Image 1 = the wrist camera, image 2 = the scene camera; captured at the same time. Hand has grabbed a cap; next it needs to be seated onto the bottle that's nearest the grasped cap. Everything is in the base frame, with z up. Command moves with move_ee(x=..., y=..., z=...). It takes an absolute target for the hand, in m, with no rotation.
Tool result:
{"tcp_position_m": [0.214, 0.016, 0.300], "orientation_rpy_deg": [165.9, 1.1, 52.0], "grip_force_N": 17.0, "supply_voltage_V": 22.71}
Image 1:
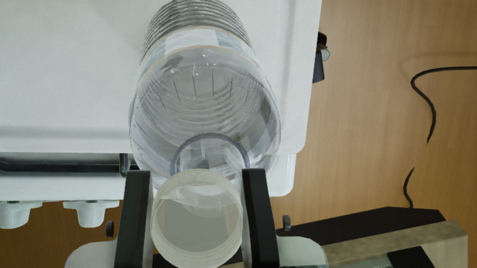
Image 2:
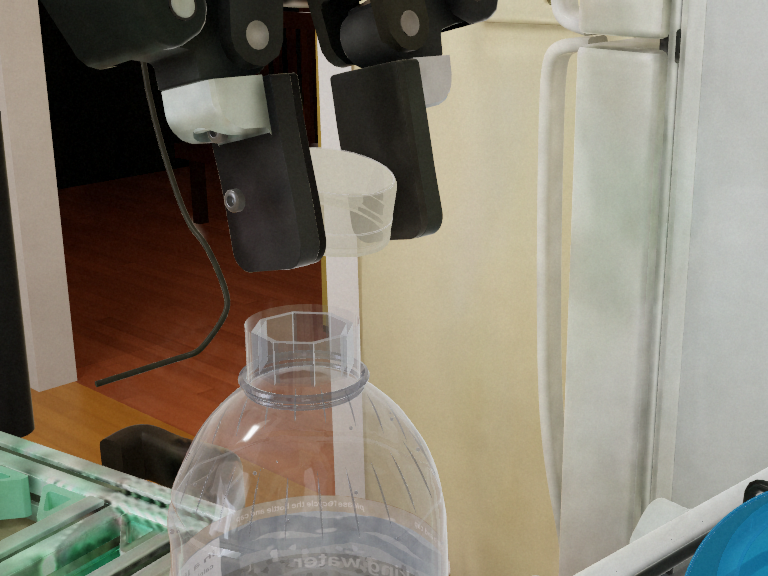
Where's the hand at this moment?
[0.214, 0.016, 0.300]
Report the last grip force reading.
17.0 N
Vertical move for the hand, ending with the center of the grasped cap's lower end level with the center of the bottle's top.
move_ee(x=0.214, y=0.016, z=0.279)
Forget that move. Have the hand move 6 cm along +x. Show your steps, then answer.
Now at [0.214, 0.016, 0.300]
Move by [0.060, 0.000, 0.000]
x: 0.214 + 0.060 = 0.274
y: 0.016 + 0.000 = 0.016
z: 0.300 + 0.000 = 0.300
Answer: move_ee(x=0.274, y=0.016, z=0.300)
